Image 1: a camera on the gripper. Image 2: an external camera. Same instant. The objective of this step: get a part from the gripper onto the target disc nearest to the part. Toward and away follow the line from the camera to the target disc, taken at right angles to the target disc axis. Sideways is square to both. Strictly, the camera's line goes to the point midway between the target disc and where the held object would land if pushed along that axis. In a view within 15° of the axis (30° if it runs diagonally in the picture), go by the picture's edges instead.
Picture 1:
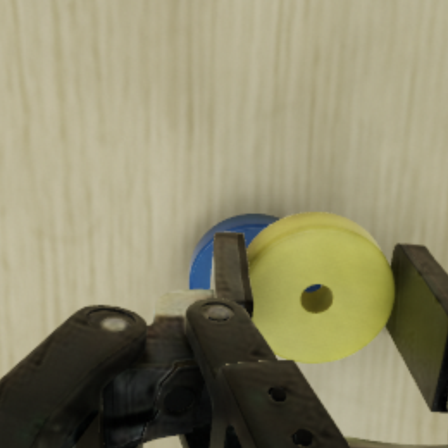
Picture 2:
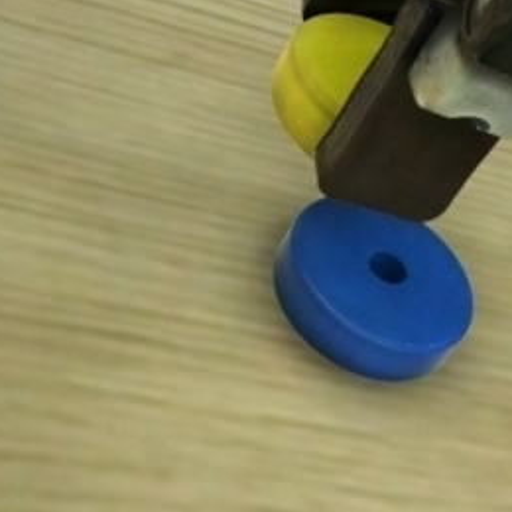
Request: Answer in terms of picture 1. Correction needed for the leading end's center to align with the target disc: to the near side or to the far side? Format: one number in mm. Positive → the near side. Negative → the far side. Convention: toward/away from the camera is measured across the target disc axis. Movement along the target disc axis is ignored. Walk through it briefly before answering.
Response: Picture 1: leading end at [310, 278], target disc at [255, 286]
Picture 2: leading end at [365, 127], target disc at [386, 267]
Let g be the gap along the axis, d the offset away from picture 1's camera, and s the offset to the right in picture 1
s ≈ 14.5 mm
In picture 1 it looks 0.2 mm out along the axis: 0.46 g + 0.89 d - 0.07 s = 0.2
In picture 2 it looks 17.6 mm out along the axis: 0.78 g + 0.46 d + 0.41 s = 17.6
Solving: g = 20.3 mm, d = -9.1 mm
Answer: -9.1

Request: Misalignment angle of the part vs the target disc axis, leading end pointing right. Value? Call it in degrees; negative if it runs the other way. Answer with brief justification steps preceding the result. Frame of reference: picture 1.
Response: Leading end at [310, 278]
10 mm back along its center line: [317, 298]
If it were straight, that would be at [316, 297]
The difference has a component of 0.3 px right
At about 4.3 px/mm, that's 0.3 / 4.3 = 0.1 mm
Its rear end leans asin(0.1 / 10) = 1° that way, so its leading end points left
Answer: -1

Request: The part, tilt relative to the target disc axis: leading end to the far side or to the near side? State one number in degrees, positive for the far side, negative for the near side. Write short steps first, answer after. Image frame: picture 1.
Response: If it were straight, the part would be seen about 28° from end-on
It's seen about 29° from end-on
Its rear end leans 29 - 28 = 1° to the far side, so its leading end points to the near side
Answer: -1

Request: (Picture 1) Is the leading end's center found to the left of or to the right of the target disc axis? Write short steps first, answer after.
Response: Leading end at [310, 278], target disc at [255, 286]
Gap along the axis ≈ 20.0 mm
Pushed straight on, it lands at [299, 246]
Its miss has a component of 52.4 px right
Scale that way ≈ 3.61 px/mm
Offset = 52.4 / 3.61 = 14.5 mm
Answer: Right
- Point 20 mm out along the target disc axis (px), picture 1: [261, 322]
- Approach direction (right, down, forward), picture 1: [0.03, -0.32, 0.95]
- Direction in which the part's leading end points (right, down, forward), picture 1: [0.01, -0.34, 0.94]
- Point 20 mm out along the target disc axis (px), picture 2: [439, 191]
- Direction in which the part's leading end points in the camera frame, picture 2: [-0.46, 0.64, 0.62]
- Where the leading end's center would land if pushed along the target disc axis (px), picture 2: [317, 205]
